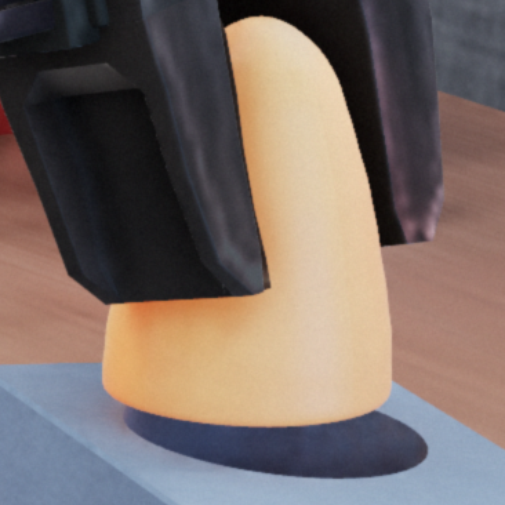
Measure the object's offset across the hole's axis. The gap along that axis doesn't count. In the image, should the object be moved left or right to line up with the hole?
Right
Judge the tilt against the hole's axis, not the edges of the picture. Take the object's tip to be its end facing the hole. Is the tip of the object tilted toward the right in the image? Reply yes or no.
yes
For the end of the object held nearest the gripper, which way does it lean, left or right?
left
